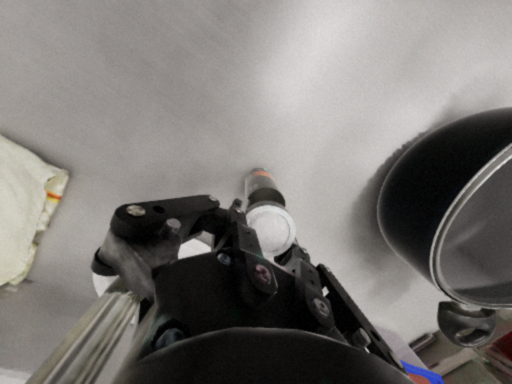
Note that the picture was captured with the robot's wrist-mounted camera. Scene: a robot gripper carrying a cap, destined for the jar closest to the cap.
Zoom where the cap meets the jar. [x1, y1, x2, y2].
[200, 180, 300, 280]
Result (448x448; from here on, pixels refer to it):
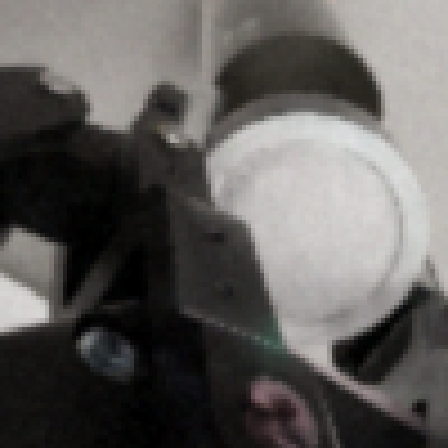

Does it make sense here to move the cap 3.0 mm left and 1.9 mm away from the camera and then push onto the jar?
No. That move goes the wrong way. Tilt the cap's rear end 8.0° away from the camera, pivoting on its leading end. Move the cap 3.0 mm right and 1.9 mm away from the camera. Then slide it straight on.
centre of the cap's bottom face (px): (298, 202)
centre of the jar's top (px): (293, 118)
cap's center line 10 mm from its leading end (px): (301, 228)
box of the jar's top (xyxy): [203, 33, 382, 197]
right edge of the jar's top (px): (382, 97)
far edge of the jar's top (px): (312, 195)
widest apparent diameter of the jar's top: 180 px
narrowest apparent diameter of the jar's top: 161 px
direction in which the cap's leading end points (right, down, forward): [0.01, -0.22, 0.97]
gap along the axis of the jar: 36.8 mm
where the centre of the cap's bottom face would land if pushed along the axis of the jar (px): (279, 114)
